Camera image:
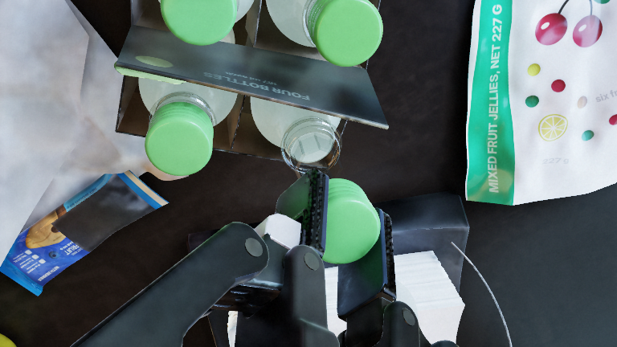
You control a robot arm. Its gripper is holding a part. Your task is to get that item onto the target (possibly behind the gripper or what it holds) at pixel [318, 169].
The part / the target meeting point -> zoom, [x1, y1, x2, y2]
[260, 120, 400, 260]
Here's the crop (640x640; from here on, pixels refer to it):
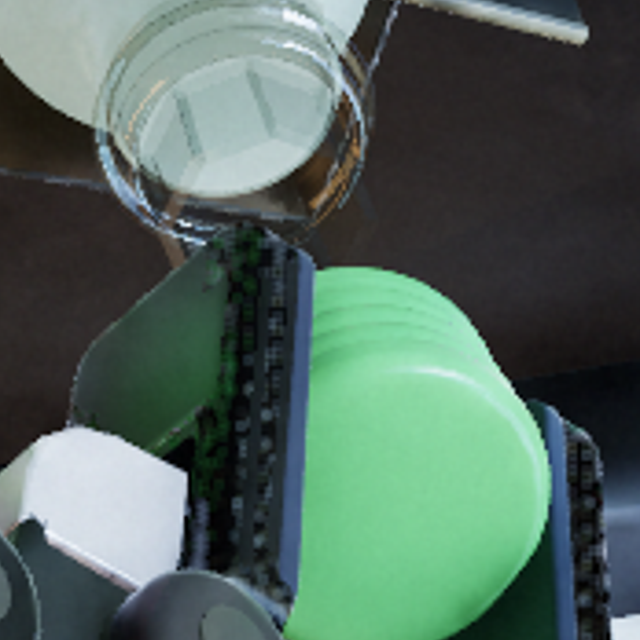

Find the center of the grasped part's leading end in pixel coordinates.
[332, 408]

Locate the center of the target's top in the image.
[268, 225]

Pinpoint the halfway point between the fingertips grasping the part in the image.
[335, 393]

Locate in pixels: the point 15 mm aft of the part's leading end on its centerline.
[379, 499]

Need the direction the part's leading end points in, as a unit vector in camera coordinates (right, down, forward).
[-0.18, -0.38, 0.91]

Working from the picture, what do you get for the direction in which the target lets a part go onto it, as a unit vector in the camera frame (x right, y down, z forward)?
[-0.14, -0.49, 0.86]

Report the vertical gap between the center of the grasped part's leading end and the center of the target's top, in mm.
30.7 mm

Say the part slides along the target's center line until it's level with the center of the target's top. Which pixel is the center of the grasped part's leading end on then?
[269, 221]

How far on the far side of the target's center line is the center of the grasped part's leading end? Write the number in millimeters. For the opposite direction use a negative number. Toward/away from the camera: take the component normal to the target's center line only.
-0.3

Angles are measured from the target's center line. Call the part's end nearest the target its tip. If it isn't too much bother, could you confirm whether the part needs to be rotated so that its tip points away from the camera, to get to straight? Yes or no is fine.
No

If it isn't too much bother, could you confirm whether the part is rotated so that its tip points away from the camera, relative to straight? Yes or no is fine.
Yes

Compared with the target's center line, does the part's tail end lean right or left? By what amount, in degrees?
Right, 4°

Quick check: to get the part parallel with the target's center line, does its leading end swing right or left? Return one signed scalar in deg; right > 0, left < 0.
4

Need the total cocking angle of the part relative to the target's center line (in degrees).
7°
